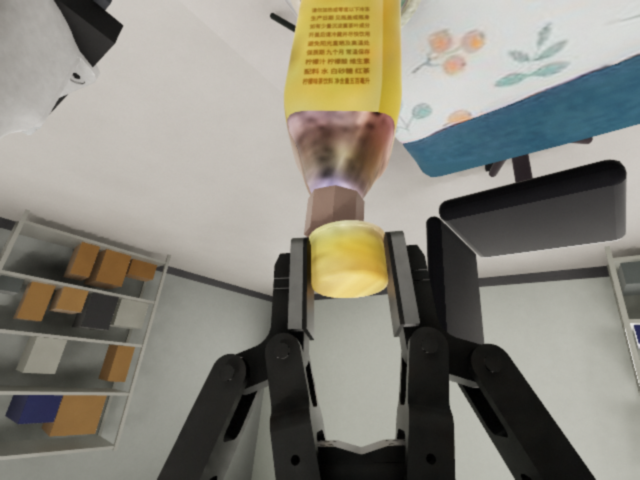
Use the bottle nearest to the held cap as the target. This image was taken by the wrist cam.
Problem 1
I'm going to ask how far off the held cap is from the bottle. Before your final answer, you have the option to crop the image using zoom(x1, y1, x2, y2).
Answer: zoom(290, 190, 450, 350)
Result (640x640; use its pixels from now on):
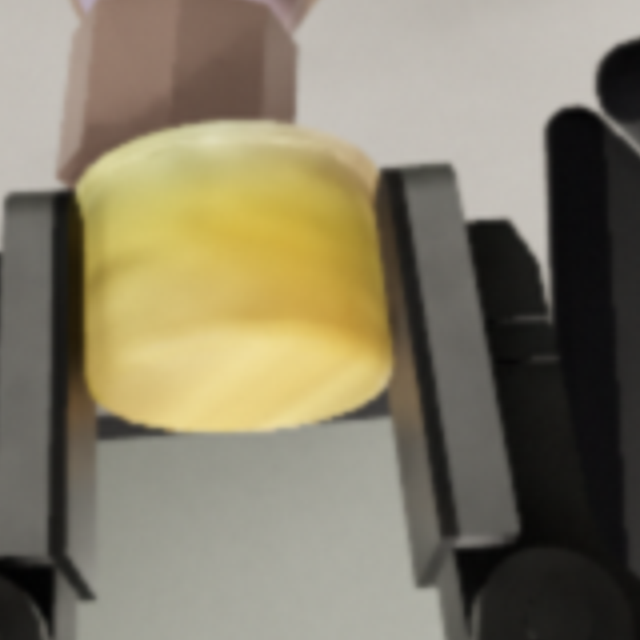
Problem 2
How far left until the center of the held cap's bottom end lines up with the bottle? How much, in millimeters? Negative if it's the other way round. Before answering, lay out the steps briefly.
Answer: Leading end at (226, 194), bottle at (172, 184)
Gap along the axis ≈ 3.5 mm
Pushed straight on, it lands at (228, 164)
Its miss has a component of 54.3 px right
Scale that way ≈ 9.02 px/mm
Offset = 54.3 / 9.02 = 6.0 mm
=> 6.0
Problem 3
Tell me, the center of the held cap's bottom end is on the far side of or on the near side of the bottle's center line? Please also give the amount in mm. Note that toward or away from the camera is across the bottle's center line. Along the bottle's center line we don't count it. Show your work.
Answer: Leading end at (226, 194), bottle at (172, 184)
Gap along the axis ≈ 3.5 mm
Pushed straight on, it lands at (228, 164)
Its miss has a component of 23.4 px to the near side
Scale that way ≈ 3.54 px/mm
Offset = 23.4 / 3.54 = 6.6 mm
=> 6.6 mm to the near side
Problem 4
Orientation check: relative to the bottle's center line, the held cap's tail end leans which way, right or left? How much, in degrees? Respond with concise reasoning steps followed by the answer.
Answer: Leading end at (226, 194)
20 mm back along its center line: (238, 372)
If it were straight, that would be at (214, 376)
The difference has a component of 23.5 px right
At about 9.92 px/mm, that's 23.5 / 9.92 = 2.4 mm
Its tail end leans asin(2.4 / 20) = 7° that way, so its leading end points left
=> 7° right
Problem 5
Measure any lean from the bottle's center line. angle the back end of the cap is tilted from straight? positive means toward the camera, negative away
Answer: +4°
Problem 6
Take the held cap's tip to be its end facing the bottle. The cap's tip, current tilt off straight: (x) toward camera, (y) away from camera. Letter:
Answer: y
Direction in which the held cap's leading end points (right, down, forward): [-0.03, -0.89, 0.45]
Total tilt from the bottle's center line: 8°
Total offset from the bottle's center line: 8.9 mm
